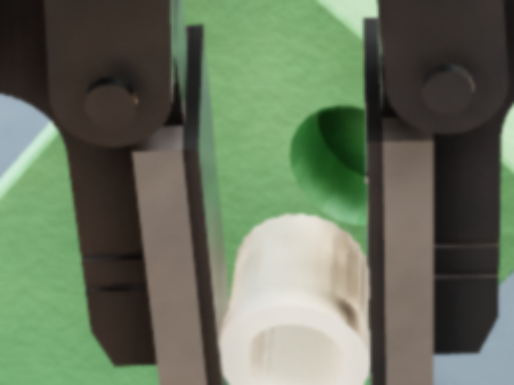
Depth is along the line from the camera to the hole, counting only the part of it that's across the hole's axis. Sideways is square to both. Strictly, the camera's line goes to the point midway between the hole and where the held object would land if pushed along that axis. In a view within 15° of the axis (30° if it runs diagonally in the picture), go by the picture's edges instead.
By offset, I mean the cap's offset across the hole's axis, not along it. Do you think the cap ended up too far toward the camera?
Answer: Yes
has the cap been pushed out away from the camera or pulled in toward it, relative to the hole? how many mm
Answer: pulled in toward the camera, 5.4 mm
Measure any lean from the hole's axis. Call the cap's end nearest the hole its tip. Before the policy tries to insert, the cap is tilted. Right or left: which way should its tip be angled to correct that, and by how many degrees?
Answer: Right, 16.1 degrees
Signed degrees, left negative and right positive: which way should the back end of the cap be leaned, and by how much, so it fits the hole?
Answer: -16.1°
